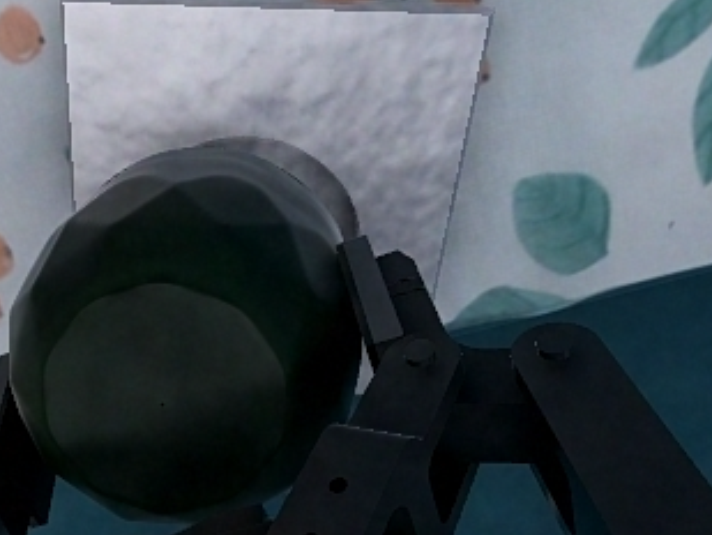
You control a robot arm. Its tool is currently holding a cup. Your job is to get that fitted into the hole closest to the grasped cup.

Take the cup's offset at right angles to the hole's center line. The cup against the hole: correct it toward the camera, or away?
away

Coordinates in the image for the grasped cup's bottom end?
(203, 298)

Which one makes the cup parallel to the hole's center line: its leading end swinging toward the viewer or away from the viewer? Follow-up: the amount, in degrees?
toward, 10°

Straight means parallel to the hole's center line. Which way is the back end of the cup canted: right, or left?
It's canted left.

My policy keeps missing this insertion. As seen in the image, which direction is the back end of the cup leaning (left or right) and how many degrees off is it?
Left, 4 degrees

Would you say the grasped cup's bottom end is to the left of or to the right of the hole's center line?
left

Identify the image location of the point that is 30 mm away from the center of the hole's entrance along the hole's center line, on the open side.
(242, 292)

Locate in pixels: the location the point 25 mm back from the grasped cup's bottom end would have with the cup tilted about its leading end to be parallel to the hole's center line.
(200, 344)

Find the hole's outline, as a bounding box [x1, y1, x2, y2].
[125, 136, 360, 356]

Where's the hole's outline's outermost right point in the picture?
(360, 256)

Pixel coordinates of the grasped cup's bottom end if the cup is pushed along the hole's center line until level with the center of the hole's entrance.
(209, 223)

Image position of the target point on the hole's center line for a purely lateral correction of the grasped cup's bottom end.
(244, 336)

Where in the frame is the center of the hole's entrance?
(241, 255)

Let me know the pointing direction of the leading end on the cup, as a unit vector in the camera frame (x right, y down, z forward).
[0.12, -0.34, 0.93]

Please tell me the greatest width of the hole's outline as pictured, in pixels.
235 px

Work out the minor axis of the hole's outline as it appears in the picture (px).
219 px

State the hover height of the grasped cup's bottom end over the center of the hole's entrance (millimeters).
58 mm
